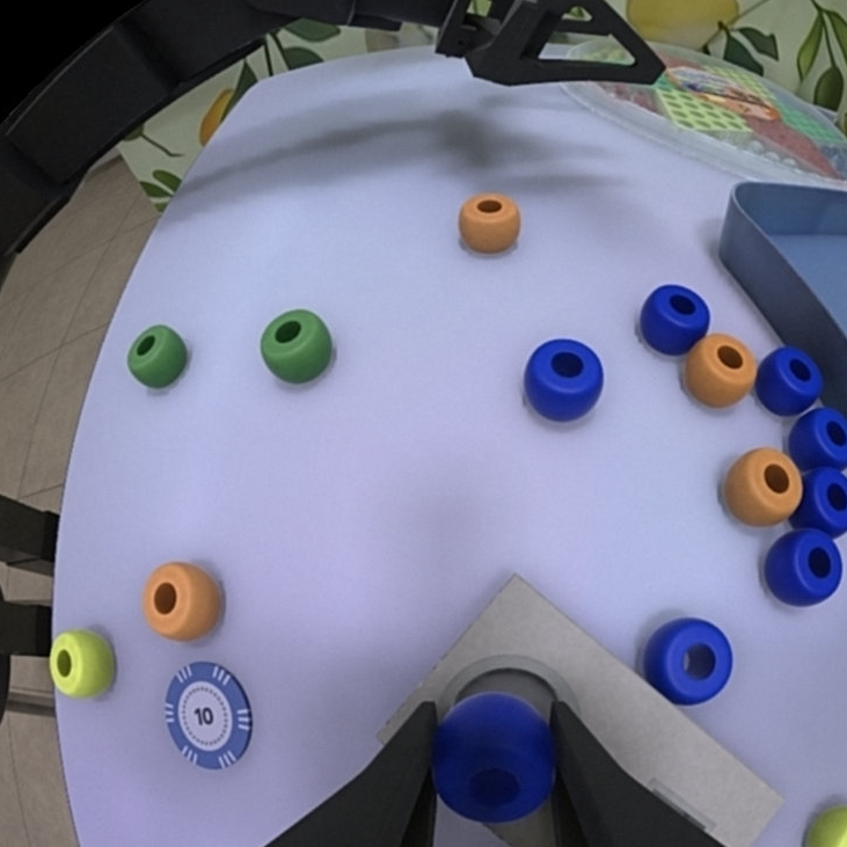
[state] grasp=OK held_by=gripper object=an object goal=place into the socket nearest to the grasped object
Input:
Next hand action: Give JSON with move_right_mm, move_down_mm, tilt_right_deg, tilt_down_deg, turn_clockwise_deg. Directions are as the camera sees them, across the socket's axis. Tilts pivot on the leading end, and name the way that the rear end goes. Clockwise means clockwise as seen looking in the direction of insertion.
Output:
{"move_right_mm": 3.9, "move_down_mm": 1.1, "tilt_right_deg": 0, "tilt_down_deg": -25, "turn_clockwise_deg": 0}
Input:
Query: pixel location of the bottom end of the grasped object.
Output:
(493, 731)
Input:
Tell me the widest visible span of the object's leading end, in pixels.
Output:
100 px
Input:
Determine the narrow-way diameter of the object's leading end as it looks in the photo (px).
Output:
81 px
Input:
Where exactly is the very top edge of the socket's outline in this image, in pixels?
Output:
(508, 667)
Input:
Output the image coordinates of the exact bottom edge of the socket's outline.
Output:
(508, 785)
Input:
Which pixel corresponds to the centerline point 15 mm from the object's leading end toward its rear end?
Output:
(493, 770)
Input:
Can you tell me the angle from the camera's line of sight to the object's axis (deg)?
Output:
35°
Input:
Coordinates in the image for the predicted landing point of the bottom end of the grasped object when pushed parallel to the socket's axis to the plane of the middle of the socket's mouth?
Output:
(493, 724)
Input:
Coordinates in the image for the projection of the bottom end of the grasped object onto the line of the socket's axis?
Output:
(509, 736)
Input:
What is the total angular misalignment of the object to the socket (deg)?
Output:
25°
